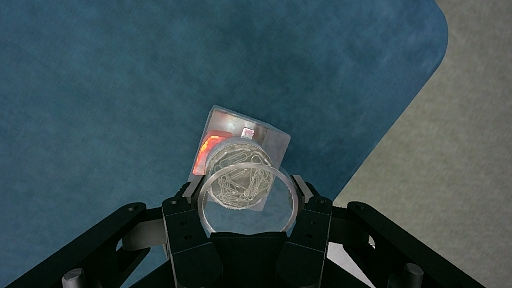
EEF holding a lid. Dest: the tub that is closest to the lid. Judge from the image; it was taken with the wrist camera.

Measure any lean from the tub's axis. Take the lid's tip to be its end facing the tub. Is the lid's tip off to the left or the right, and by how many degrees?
The right, 10°

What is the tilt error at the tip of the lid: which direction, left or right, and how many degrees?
Right, 10°

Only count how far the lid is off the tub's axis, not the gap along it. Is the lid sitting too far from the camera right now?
No

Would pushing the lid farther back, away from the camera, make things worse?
No

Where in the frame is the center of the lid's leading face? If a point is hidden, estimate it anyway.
(248,197)

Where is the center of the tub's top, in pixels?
(241,179)

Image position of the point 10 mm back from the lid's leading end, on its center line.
(248,206)

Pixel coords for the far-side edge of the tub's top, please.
(250,207)

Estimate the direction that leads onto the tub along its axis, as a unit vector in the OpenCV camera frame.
[-0.19, -0.23, 0.95]

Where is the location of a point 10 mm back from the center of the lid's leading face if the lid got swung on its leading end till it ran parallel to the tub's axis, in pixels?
(251,204)

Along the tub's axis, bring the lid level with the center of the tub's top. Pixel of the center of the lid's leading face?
(241,176)

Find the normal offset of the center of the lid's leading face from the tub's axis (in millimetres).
2.8 mm
